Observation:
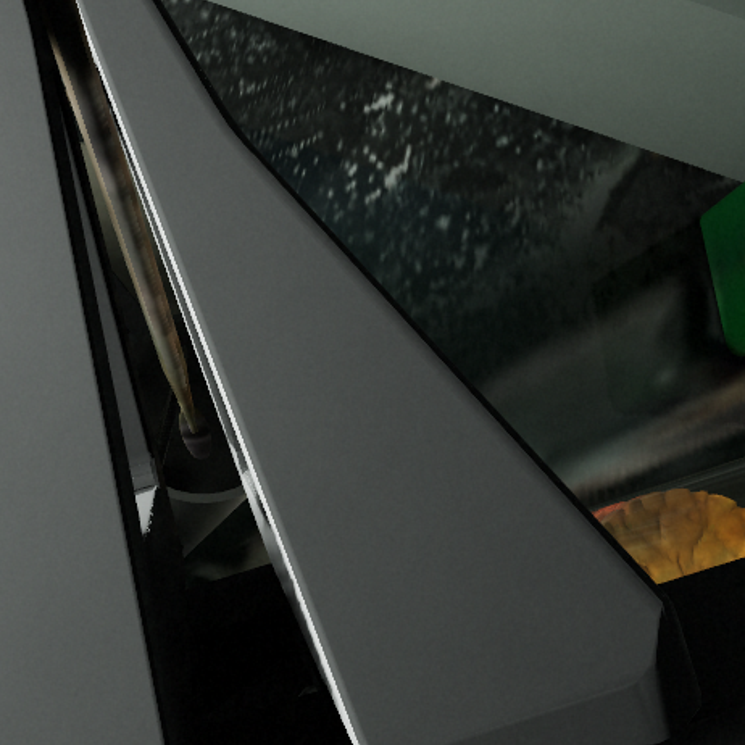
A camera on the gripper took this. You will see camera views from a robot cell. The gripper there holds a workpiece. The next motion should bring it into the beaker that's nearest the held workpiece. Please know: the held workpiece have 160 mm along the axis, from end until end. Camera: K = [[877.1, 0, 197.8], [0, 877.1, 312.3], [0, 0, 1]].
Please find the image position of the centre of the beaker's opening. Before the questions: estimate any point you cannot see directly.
(200, 403)
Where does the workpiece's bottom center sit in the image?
(204, 459)
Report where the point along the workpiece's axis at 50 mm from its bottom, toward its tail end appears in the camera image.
(168, 349)
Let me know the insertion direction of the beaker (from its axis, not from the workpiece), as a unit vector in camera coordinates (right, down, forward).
[-0.16, 0.38, 0.91]
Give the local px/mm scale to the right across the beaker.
4.2
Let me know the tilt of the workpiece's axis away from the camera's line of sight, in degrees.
24°
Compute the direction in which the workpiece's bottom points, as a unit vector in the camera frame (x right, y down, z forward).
[0.13, 0.53, 0.84]
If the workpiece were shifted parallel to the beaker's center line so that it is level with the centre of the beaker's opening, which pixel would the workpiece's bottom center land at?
(203, 460)
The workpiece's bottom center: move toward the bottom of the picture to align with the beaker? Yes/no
No
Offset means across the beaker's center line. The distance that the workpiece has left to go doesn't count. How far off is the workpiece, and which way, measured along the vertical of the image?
13.3 mm toward the bottom
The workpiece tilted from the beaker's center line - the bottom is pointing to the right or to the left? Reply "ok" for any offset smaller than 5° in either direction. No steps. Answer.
Right
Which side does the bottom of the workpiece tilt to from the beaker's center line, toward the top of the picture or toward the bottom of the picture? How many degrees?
Down, 10°
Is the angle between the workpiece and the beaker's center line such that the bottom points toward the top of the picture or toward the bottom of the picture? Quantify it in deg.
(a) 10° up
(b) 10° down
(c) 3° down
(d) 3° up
b
